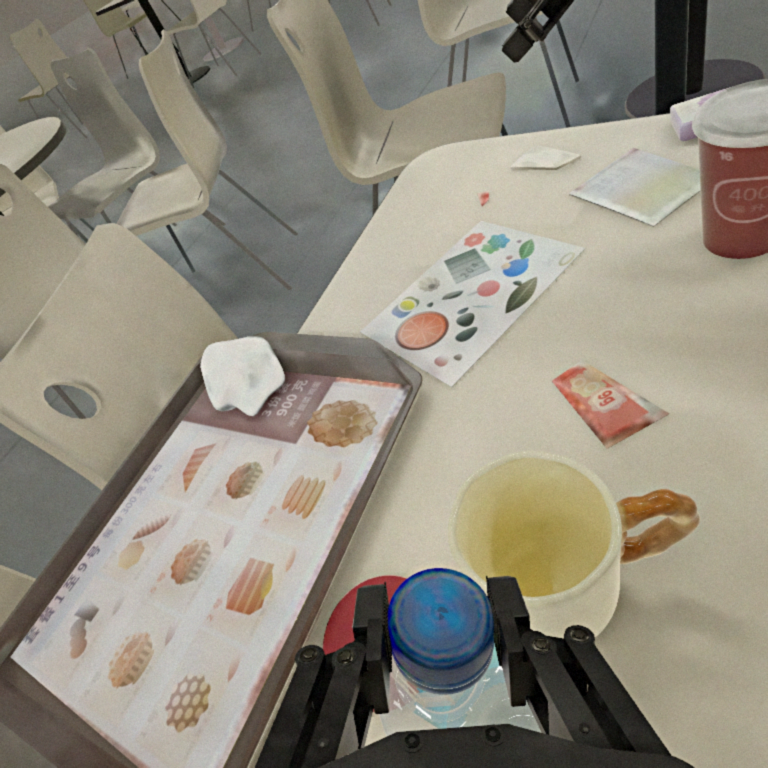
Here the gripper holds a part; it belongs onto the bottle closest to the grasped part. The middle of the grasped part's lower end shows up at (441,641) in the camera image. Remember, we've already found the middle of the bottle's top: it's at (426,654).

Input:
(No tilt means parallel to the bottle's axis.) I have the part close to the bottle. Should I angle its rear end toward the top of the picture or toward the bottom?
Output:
Bottom
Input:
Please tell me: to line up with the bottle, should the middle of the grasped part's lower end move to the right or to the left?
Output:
Left
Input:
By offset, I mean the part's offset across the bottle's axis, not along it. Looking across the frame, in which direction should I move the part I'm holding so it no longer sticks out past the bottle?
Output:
To the left.
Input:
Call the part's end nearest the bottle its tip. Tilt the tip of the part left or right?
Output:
Right
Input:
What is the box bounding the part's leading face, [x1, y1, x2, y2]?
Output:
[390, 594, 493, 695]
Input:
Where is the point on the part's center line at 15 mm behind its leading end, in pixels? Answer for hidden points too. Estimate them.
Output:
(439,615)
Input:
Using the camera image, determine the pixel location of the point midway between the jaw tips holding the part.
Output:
(437,597)
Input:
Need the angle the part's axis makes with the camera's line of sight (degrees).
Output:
27°
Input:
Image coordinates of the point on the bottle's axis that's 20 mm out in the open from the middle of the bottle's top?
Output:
(406,635)
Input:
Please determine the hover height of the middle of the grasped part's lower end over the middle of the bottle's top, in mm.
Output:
10.3 mm
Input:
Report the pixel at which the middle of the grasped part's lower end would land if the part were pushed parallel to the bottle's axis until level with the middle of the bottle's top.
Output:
(450,651)
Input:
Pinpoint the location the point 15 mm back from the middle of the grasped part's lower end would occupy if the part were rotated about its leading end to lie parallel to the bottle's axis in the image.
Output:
(427,625)
